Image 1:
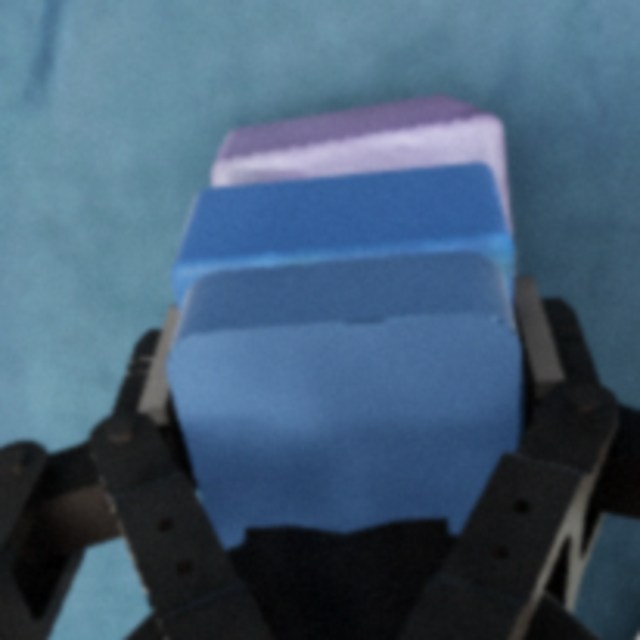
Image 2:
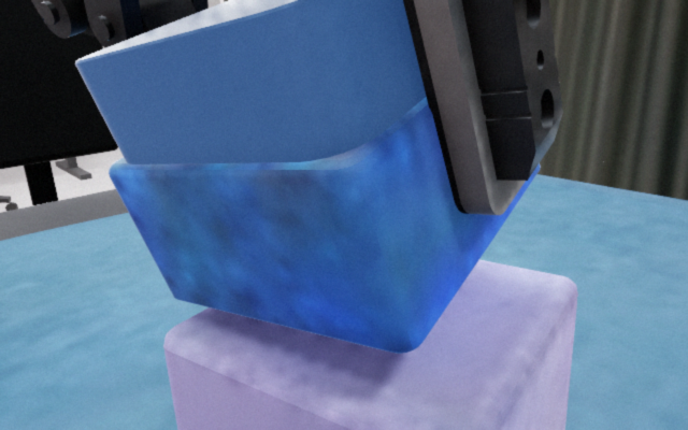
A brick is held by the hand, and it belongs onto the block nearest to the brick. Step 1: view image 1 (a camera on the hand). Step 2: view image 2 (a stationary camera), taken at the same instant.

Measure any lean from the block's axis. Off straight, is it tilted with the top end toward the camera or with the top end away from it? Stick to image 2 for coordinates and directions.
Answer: Top toward
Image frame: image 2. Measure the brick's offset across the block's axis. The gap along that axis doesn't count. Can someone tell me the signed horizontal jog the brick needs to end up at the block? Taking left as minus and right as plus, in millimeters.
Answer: +5 mm
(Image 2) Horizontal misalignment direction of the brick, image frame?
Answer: left
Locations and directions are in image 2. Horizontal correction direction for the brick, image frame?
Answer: right
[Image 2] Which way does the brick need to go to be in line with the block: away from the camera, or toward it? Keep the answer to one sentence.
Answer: It needs to go toward the camera.
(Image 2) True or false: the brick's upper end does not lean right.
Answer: true
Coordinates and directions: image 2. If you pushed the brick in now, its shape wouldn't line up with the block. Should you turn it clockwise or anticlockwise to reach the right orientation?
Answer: Turn it anticlockwise.
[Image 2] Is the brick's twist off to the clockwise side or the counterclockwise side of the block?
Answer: clockwise
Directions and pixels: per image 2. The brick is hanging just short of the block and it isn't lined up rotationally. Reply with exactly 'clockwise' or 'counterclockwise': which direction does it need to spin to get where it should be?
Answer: counterclockwise
